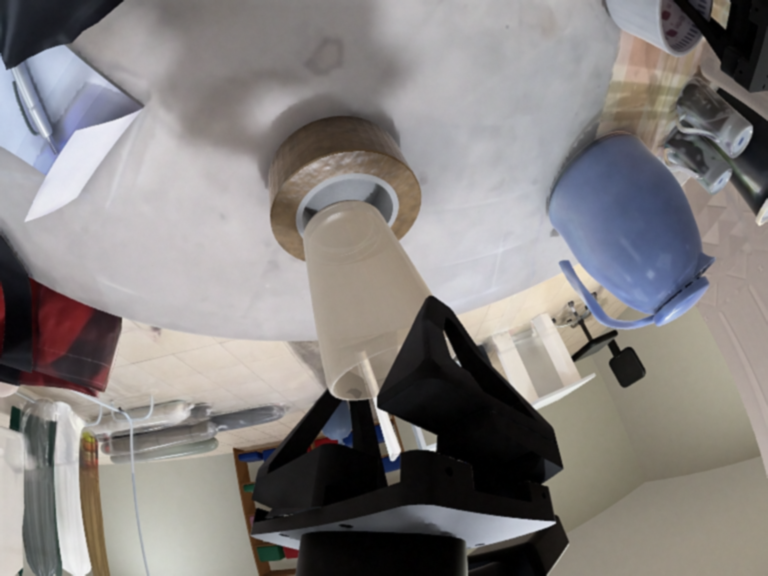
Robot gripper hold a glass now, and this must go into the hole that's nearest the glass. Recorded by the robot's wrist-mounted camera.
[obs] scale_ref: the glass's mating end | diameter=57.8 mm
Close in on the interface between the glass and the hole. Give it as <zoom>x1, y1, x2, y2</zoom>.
<zoom>200, 140, 480, 420</zoom>
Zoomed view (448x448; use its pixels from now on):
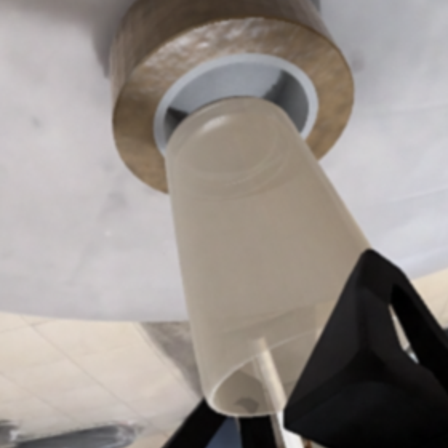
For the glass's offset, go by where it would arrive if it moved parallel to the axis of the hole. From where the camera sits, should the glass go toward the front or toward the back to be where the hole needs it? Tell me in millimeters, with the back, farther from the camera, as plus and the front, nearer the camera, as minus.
-9.3 mm
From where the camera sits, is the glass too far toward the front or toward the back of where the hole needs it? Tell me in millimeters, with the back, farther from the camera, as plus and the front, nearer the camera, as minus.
+9.3 mm
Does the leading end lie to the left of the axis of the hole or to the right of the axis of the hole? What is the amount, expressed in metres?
left, 0.0058 m
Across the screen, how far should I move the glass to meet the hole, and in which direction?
5.8 mm to the right
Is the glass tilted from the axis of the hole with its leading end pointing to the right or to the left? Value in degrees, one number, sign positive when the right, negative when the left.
-4
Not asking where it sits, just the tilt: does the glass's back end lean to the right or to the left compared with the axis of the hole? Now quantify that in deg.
right, 4 degrees
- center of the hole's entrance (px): (237, 122)
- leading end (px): (228, 144)
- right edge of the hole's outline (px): (308, 102)
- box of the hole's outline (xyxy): [163, 61, 308, 173]
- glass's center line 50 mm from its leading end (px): (264, 241)
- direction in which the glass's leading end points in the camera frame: [-0.33, -0.78, 0.53]
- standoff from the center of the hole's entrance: 0.0015 m
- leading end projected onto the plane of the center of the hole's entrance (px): (228, 142)
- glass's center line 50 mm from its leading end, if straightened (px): (256, 244)
